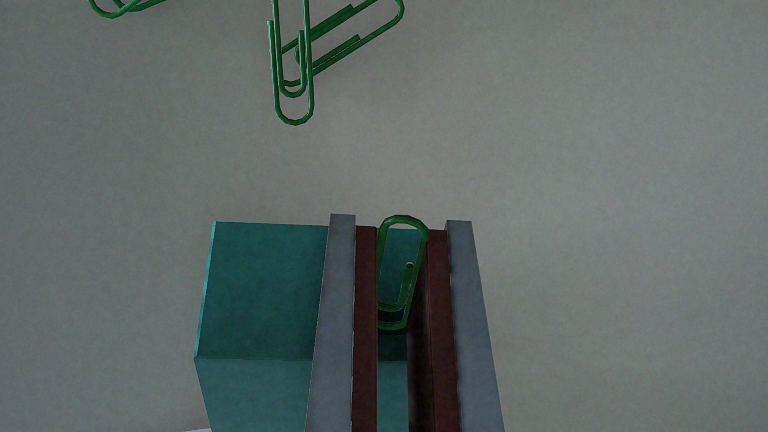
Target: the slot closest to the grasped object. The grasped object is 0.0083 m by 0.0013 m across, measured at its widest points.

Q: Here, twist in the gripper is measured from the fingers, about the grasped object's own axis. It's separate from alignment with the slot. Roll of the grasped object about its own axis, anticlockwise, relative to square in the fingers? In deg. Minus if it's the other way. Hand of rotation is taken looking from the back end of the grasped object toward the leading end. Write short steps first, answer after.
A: Across its leading end, its midline runs from (364, 323) to (400, 331)
Square in the fingers, that would run from (364, 326) to (400, 328)
So it's rolled about 11° clockwise
=> -11

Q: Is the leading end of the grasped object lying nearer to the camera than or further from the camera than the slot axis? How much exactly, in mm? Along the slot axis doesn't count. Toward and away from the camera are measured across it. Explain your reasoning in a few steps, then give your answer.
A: Leading end at (382, 327), slot at (381, 321)
Gap along the axis ≈ 1.1 mm
Pushed straight in, it lands at (382, 330)
Its miss has a component of 9.2 px nearer to the camera
Scale that way ≈ 5.34 px/mm
Offset = 9.2 / 5.34 = 1.7 mm
=> 1.7 mm nearer

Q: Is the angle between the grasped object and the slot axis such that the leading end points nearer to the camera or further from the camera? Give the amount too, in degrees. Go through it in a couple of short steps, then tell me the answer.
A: If it were straight, the grasped object would be seen about 29° from end-on
It's seen about 30° from end-on
Its back end leans 30 - 29 = 1° further from the camera, so its leading end points nearer to the camera
=> 1° nearer

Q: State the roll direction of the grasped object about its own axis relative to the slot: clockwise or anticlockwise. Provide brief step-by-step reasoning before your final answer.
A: Across its leading end, its midline runs from (364, 323) to (400, 331)
Matched to the slot, that would run from (364, 326) to (400, 328)
So it's rolled about 12° clockwise
=> Clockwise
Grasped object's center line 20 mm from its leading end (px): (395, 258)
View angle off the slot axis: 29°
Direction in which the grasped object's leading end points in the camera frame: [-0.10, 0.61, 0.79]
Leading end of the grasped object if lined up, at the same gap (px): (381, 317)
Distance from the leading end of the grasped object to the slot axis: 1.8 mm
